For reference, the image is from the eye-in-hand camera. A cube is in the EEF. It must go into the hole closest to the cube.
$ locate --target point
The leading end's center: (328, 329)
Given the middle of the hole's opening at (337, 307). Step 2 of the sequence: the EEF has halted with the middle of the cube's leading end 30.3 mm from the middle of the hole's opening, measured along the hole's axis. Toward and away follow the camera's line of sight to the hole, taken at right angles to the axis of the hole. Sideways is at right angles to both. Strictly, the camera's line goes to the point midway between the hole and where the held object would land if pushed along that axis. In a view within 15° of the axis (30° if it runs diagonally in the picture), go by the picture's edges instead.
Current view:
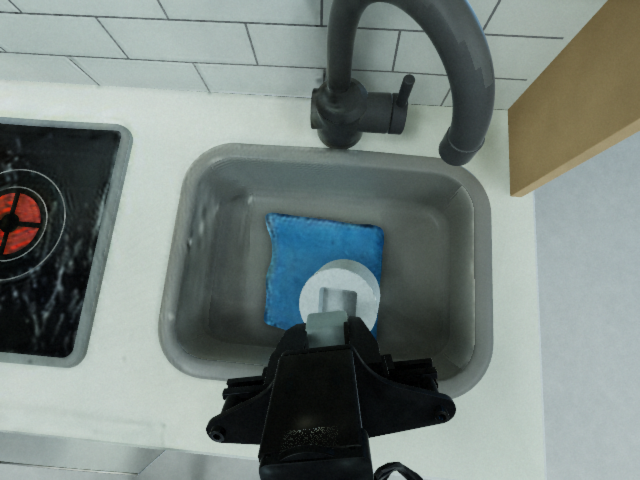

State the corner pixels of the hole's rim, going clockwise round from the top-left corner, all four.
(319, 286), (357, 291), (354, 328), (317, 322)
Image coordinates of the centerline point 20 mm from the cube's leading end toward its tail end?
(328, 344)
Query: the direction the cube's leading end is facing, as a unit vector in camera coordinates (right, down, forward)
[0.04, -0.18, 0.98]
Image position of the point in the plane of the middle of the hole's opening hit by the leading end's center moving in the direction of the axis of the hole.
(337, 312)
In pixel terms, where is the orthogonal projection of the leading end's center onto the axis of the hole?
(328, 323)
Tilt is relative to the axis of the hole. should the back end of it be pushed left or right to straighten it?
left
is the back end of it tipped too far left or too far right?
right
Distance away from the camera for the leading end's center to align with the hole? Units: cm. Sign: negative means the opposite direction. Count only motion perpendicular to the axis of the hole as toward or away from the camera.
-0.3
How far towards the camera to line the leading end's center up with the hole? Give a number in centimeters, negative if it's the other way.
+0.3
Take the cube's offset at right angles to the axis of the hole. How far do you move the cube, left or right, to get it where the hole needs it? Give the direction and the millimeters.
2 mm left
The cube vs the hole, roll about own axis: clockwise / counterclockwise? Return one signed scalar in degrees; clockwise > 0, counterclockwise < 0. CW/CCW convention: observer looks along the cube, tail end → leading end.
-10
